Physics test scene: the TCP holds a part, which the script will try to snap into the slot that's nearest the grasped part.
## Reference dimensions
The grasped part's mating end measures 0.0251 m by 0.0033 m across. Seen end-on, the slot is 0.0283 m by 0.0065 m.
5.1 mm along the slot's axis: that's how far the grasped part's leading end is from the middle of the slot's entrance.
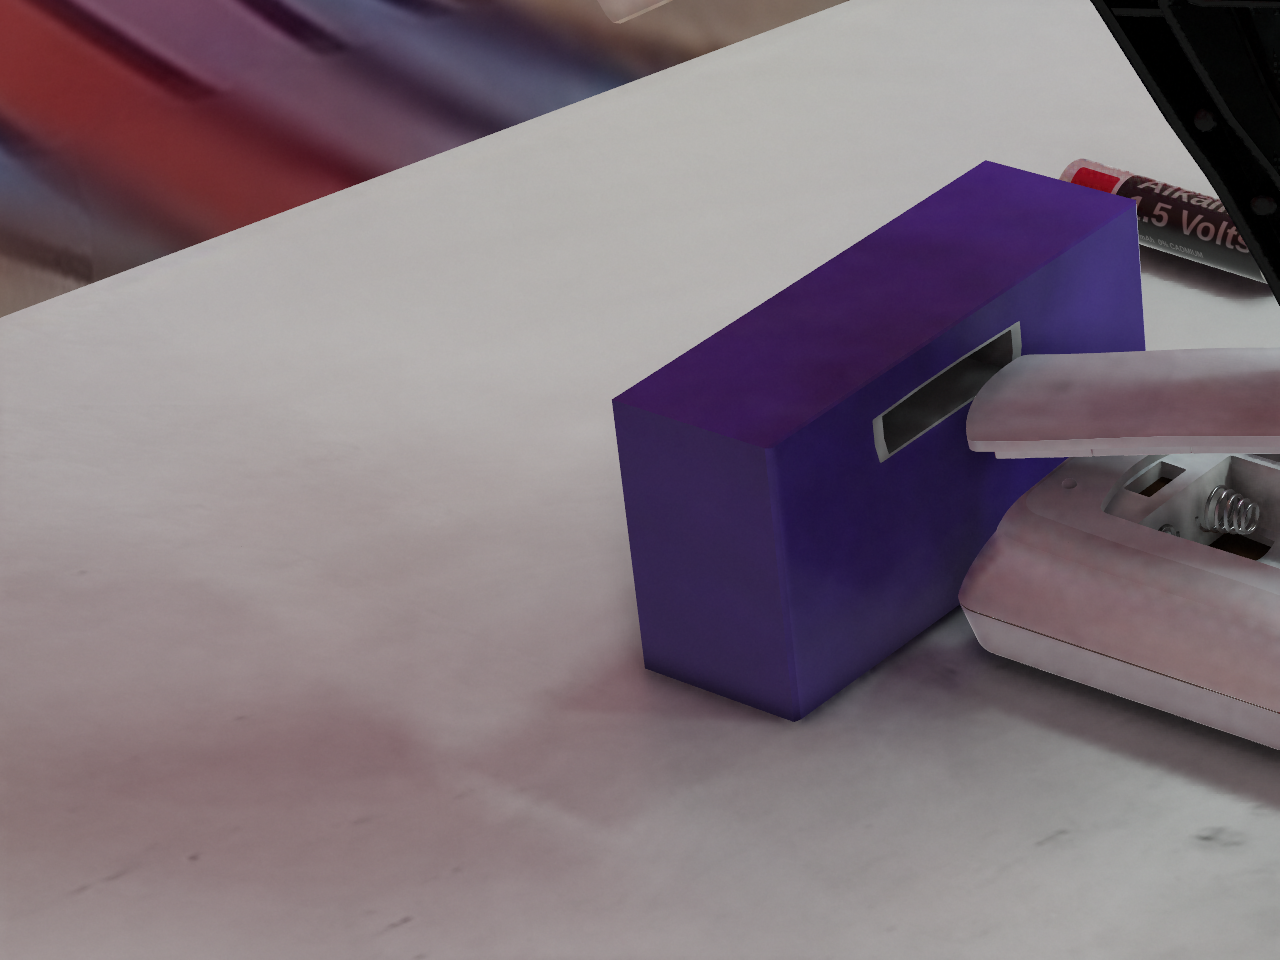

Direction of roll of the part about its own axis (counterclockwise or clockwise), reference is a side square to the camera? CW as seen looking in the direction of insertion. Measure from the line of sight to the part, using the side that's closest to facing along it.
counterclockwise
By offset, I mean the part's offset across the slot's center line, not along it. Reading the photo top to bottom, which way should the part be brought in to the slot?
Toward the top
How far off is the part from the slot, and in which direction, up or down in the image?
1 mm down
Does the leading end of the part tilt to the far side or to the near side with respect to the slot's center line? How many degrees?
near side, 14°
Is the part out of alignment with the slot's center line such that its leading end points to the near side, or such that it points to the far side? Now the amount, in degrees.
near side, 14°
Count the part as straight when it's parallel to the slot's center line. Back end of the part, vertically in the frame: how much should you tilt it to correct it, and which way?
17°, down
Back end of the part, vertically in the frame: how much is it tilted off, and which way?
17°, up
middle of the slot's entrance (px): x=949, y=390
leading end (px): x=976, y=404
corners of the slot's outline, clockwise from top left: x=881, y=414, x=1010, y=326, x=1014, y=368, x=885, y=456
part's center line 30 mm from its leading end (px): x=1191, y=401
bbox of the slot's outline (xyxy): [881, 326, 1014, 456]
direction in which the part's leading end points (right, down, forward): [-0.92, 0.01, 0.40]
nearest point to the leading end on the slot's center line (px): x=978, y=399
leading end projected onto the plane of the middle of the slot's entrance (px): x=947, y=395
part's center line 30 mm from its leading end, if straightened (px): x=1158, y=459
